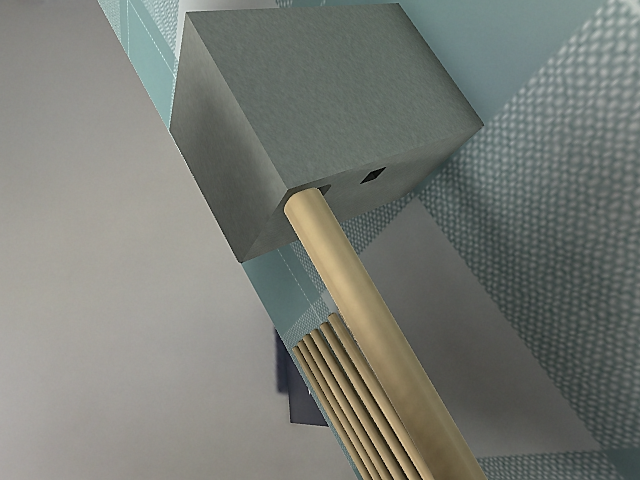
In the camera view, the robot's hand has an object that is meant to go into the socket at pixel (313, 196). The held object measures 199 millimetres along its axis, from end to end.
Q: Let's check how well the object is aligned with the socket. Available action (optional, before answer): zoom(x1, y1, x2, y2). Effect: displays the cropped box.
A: zoom(190, 90, 470, 370)
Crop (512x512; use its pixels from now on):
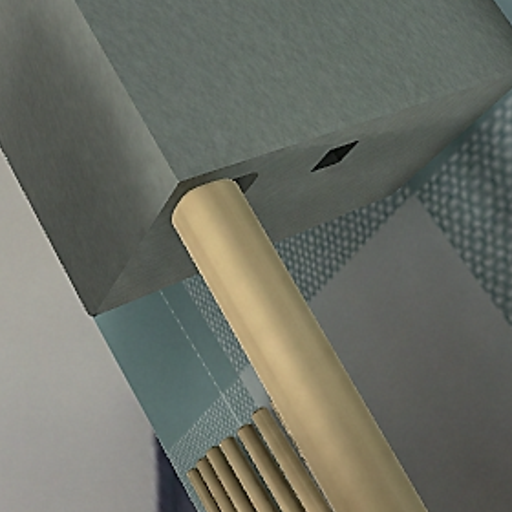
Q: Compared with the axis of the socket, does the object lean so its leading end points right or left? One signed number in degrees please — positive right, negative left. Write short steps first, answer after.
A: Leading end at (200, 196)
20 mm back along its center line: (315, 398)
If it were straight, that would be at (316, 398)
The difference has a component of 1.1 px left
At about 12.13 px/mm, that's 1.1 / 12.13 = 0.1 mm
Its rear end leans asin(0.1 / 20) = 0° that way
So: 0
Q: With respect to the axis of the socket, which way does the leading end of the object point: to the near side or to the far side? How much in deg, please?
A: Far side, 1 deg
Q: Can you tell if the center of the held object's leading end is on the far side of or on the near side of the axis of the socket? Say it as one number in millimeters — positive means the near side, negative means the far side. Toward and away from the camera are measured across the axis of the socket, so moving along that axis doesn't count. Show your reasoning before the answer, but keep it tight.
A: Leading end at (200, 196), socket at (225, 194)
Gap along the axis ≈ 1.4 mm
Pushed straight in, it lands at (193, 183)
Its miss has a component of 25.5 px to the near side
Scale that way ≈ 3.25 px/mm
Offset = 25.5 / 3.25 = 7.8 mm
So: 7.8
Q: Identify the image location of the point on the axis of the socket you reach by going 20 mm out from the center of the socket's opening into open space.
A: (329, 373)
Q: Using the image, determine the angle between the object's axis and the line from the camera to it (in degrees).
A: 72 deg
